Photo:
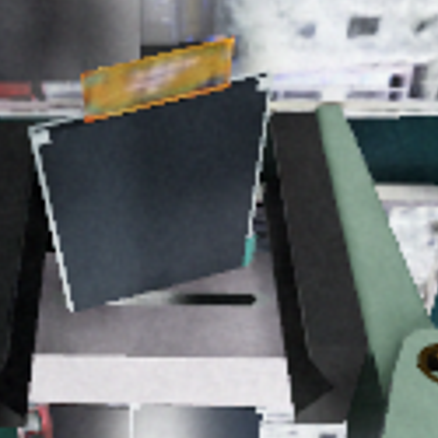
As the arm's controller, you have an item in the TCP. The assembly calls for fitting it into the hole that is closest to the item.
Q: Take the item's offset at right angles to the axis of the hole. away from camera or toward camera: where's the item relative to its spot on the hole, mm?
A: away from camera, 2.5 mm
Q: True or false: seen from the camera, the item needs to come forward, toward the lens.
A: True
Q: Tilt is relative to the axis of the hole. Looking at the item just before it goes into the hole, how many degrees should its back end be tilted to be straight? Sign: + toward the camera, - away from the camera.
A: +9°
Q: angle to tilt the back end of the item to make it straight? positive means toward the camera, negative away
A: +9°
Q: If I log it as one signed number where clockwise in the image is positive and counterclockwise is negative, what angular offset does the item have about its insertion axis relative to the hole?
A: -18°
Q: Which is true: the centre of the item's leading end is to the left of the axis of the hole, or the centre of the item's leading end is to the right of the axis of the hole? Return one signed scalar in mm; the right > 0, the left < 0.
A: 0.7
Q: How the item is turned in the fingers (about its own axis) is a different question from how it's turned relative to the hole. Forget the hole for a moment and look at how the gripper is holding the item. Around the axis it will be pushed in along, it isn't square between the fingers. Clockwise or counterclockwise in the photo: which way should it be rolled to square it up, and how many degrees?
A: clockwise, 16 degrees
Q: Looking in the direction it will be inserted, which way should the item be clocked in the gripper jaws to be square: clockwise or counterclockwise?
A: Clockwise
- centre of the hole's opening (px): (160, 299)
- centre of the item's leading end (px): (162, 286)
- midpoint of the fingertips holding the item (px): (154, 156)
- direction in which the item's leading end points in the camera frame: [0.08, 0.55, 0.83]
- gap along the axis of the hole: 1.8 mm
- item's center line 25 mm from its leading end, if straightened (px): (160, 241)
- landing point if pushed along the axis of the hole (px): (162, 289)
